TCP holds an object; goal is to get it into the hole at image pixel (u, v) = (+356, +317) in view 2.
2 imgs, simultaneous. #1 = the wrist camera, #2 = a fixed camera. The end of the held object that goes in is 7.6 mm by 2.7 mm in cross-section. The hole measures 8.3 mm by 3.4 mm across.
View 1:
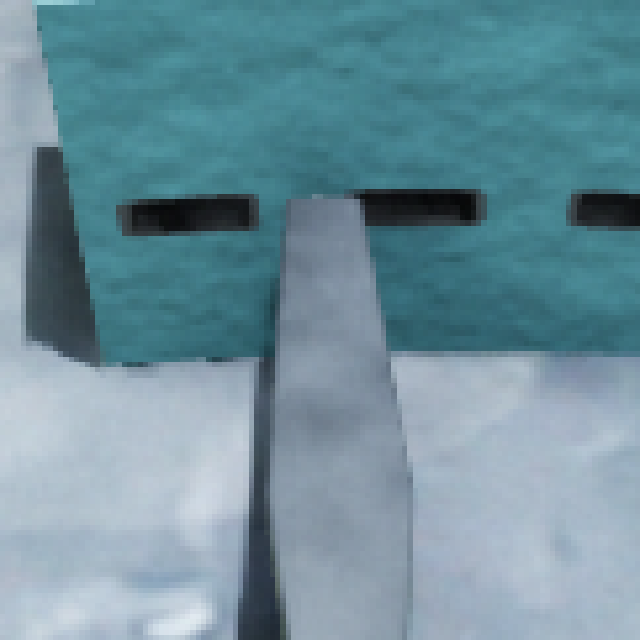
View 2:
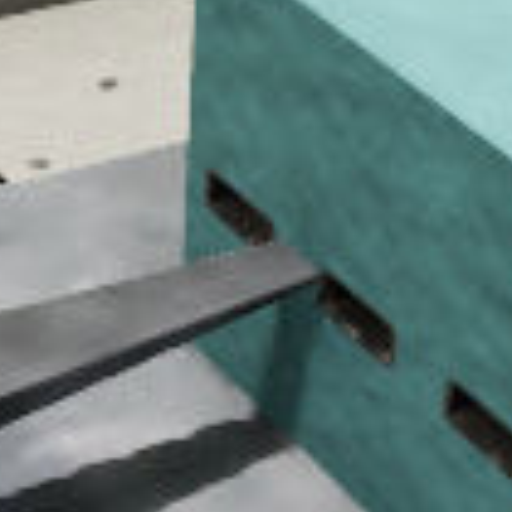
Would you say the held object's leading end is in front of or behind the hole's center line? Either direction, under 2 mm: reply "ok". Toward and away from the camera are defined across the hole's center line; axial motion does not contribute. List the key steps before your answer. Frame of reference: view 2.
View 2: leading end at (301, 260), hole at (356, 317)
View 1: leading end at (322, 200), hole at (414, 207)
Let g be the gap along the axis, d the offset away from view 2's camera, and s the offset downward in view 2
s ≈ -5.4 mm
In view 2 it looks 2.3 mm out along the axis: 0.86 g + 0.52 d + 0.01 s = 2.3
In view 1 it looks -6.1 mm across the axis (right is positive): -0.77 d + 0.64 s = -6.1
Solving: g = 0.7 mm, d = 3.4 mm
=> behind
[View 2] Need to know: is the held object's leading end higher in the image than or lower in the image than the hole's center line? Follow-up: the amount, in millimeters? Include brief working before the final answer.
Leading end at (301, 260), hole at (356, 317)
Gap along the axis ≈ 0.7 mm
Pushed straight in, it lands at (308, 257)
Its miss has a component of 72.5 px toward the top of the picture
Scale that way ≈ 13.44 px/mm
Offset = 72.5 / 13.44 = 5.4 mm
=> higher, 5.4 mm
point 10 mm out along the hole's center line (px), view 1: (421, 300)
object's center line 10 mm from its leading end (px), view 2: (189, 299)
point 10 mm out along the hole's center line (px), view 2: (242, 359)
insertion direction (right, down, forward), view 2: [0.81, -0.32, 0.49]
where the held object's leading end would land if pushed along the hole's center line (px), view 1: (322, 194)
